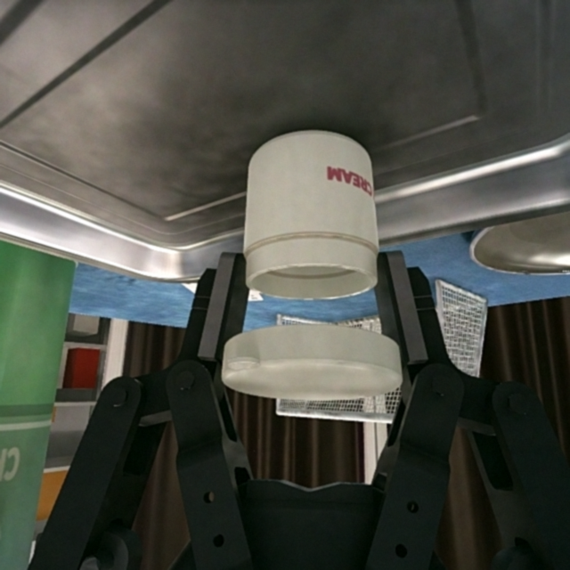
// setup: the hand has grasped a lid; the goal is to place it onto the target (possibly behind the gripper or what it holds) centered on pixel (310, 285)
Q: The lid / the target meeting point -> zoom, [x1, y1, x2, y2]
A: [170, 210, 440, 480]
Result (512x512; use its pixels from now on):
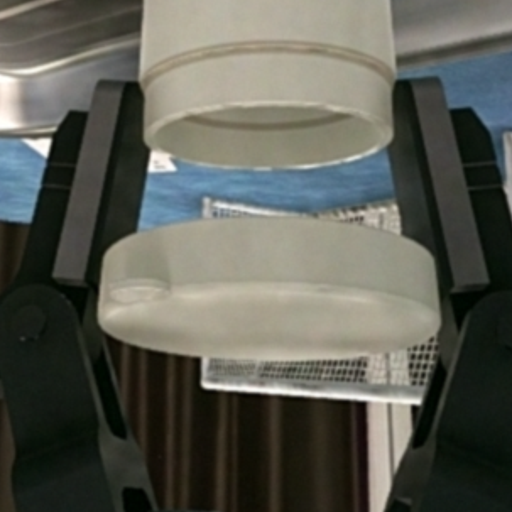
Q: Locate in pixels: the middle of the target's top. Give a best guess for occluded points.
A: (266, 142)
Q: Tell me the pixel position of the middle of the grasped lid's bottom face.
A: (266, 269)
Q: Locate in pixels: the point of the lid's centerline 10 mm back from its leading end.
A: (266, 331)
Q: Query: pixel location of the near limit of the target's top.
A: (266, 102)
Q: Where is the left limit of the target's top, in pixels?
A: (143, 143)
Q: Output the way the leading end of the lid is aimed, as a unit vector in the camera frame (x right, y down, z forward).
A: [0.03, -0.90, 0.43]
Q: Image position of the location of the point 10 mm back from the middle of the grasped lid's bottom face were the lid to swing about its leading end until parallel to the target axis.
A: (267, 333)
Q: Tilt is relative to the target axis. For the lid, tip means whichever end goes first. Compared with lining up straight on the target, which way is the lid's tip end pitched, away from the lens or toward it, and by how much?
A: Away from the lens, 10°
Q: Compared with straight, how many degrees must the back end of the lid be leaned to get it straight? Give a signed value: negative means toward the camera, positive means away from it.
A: +10°
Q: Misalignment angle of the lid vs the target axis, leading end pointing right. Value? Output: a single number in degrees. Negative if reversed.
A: 1
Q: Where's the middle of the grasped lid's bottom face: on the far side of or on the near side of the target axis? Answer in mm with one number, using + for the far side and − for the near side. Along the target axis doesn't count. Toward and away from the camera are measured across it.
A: -8.2
